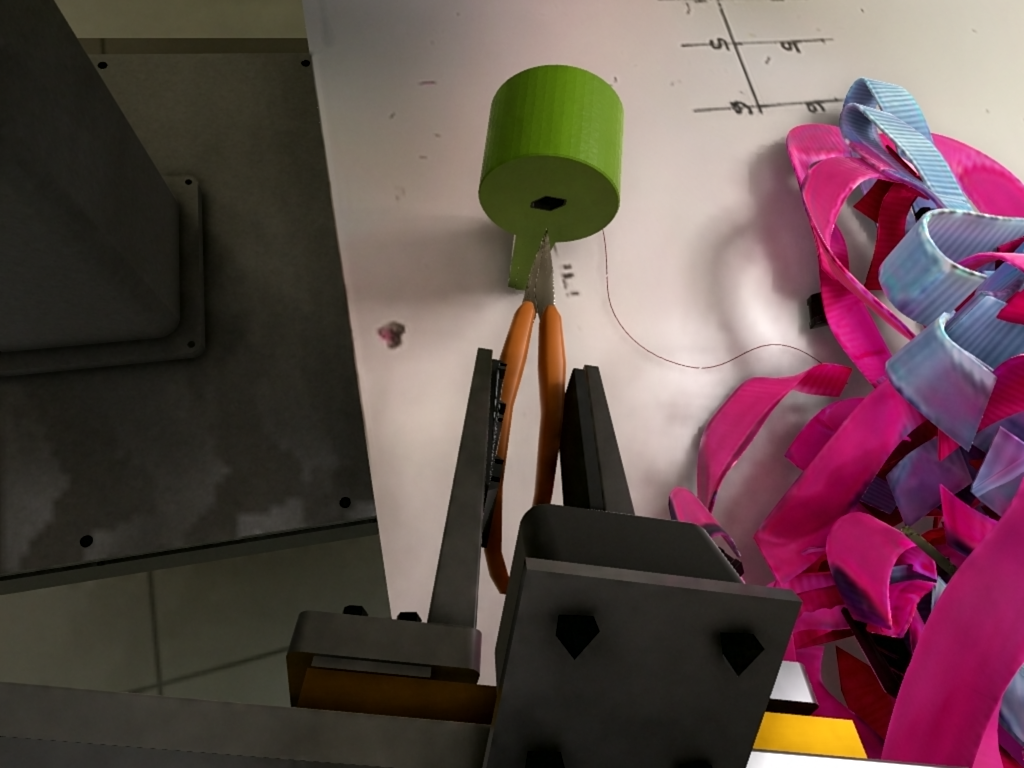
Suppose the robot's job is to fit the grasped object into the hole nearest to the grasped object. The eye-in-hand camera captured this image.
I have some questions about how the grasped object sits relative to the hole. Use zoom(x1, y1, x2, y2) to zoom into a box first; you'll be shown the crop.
zoom(460, 160, 610, 310)
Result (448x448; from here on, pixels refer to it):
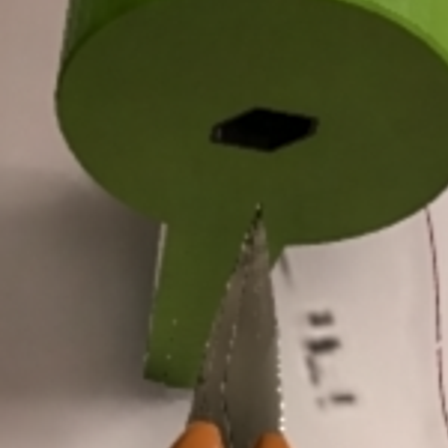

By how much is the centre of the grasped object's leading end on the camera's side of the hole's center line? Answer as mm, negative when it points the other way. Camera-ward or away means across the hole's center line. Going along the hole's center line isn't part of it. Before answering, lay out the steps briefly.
Leading end at (258, 207), hole at (263, 130)
Gap along the axis ≈ 11.8 mm
Pushed straight in, it lands at (267, 111)
Its miss has a component of 19.2 px nearer to the camera
Scale that way ≈ 5.93 px/mm
Offset = 19.2 / 5.93 = 3.2 mm
Final answer: 3.2

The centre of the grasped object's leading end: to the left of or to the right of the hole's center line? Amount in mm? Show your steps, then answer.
Leading end at (258, 207), hole at (263, 130)
Gap along the axis ≈ 11.8 mm
Pushed straight in, it lands at (267, 111)
Its miss has a component of 2.2 px to the right
Scale that way ≈ 9.52 px/mm
Offset = 2.2 / 9.52 = 0.2 mm
Final answer: Right, 0.2 mm

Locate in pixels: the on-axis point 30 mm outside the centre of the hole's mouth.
(238, 380)

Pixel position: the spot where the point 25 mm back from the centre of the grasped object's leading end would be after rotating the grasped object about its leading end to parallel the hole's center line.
(236, 426)
